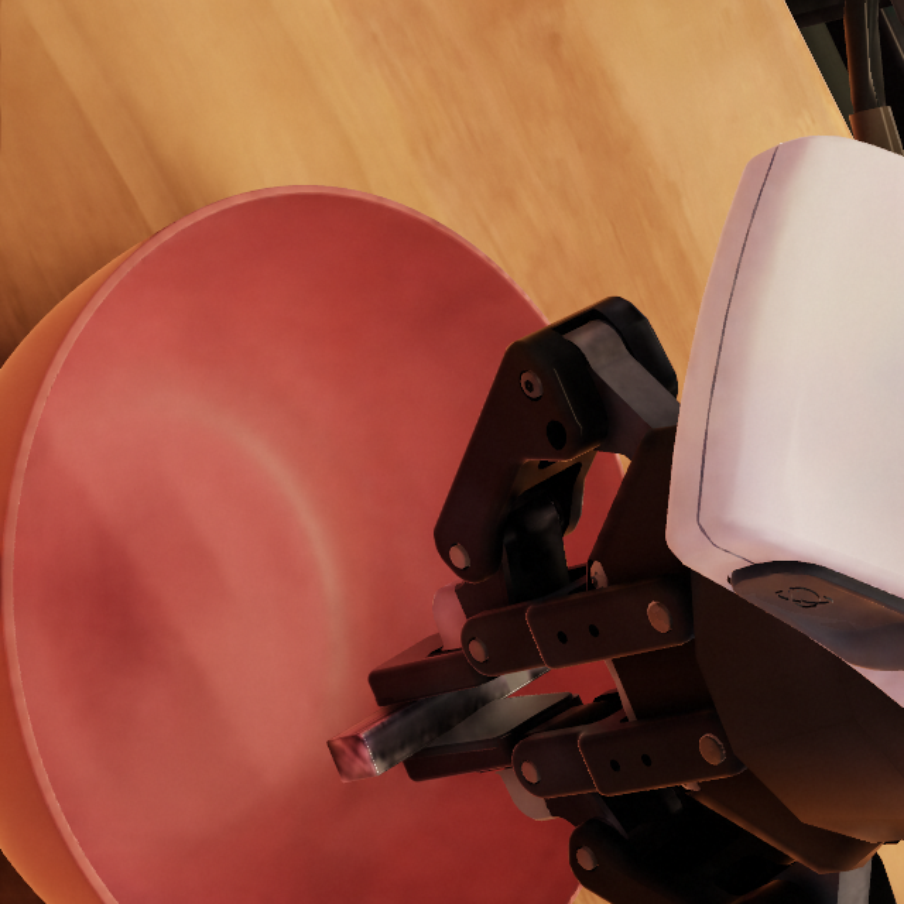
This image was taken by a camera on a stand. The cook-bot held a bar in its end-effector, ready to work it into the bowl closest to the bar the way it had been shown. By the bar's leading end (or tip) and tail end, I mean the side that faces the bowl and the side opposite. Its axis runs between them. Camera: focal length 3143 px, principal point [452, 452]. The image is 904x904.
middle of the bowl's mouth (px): [357, 605]
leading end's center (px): [427, 705]
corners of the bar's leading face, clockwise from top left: [324, 741], [508, 630], [524, 671], [341, 784]
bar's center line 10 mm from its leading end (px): [460, 699]
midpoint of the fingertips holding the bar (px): [424, 707]
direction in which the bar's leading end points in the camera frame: [-0.67, 0.18, 0.72]
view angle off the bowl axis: 42 degrees
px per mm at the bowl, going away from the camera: 3.7
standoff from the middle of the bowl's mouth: 0.0032 m
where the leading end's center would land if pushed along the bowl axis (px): [417, 706]

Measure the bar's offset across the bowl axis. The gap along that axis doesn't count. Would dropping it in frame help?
No

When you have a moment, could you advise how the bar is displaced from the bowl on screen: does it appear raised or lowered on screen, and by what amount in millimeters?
Lowered, 21.4 mm

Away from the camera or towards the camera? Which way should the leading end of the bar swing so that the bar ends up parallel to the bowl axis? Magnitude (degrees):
1 degree towards

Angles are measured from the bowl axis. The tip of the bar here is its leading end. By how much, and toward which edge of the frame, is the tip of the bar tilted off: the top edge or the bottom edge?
4° toward the bottom edge

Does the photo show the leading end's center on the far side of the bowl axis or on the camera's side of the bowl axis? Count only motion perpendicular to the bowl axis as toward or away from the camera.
far side

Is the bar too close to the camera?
No.
